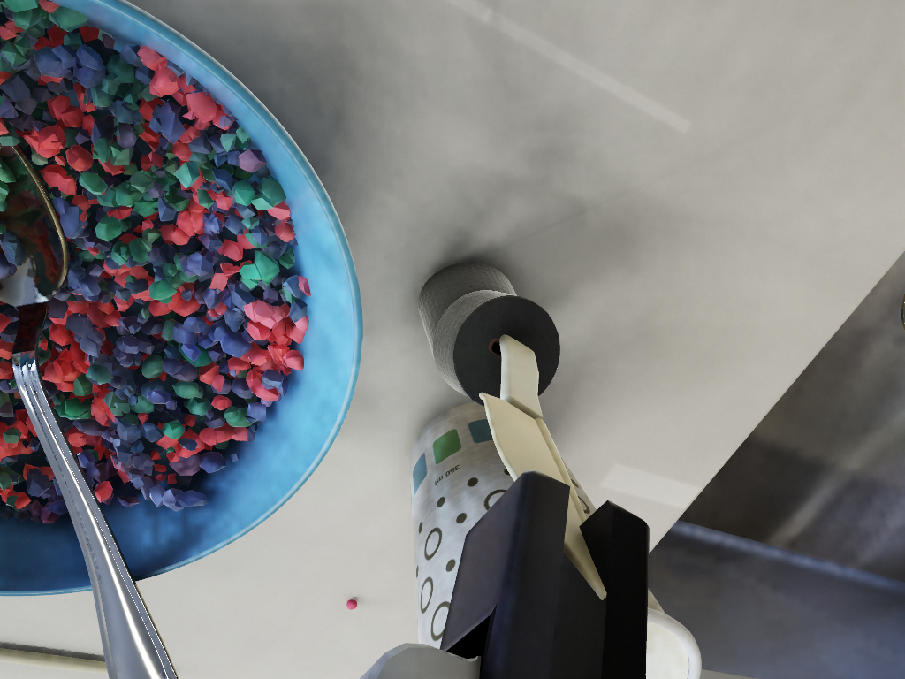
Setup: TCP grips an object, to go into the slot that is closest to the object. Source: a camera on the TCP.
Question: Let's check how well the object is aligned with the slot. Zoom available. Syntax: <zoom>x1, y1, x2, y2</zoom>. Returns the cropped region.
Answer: <zoom>440, 260, 610, 430</zoom>
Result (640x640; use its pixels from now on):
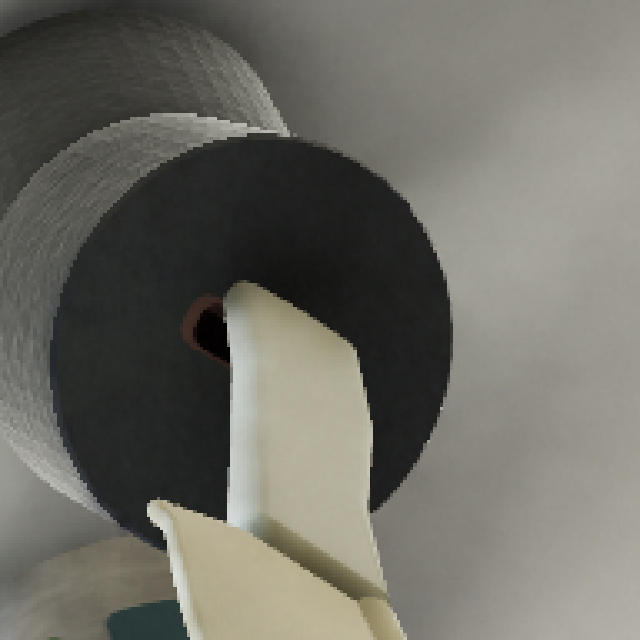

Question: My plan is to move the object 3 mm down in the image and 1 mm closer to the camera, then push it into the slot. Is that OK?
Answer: No. Swing the object's rear end 9.6 degrees up in the image and 19.1 degrees farther from the camera, pivoting on its leading end. Then make that move, and push it straight in.
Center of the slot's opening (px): (259, 354)
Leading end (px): (288, 323)
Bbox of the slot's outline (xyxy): [194, 304, 323, 403]
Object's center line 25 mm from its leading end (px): (306, 388)
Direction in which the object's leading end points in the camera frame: [0.03, -0.18, 0.98]
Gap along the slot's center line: 2 mm
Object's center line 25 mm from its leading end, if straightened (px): (428, 374)
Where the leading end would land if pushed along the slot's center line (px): (280, 320)
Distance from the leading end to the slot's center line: 3 mm
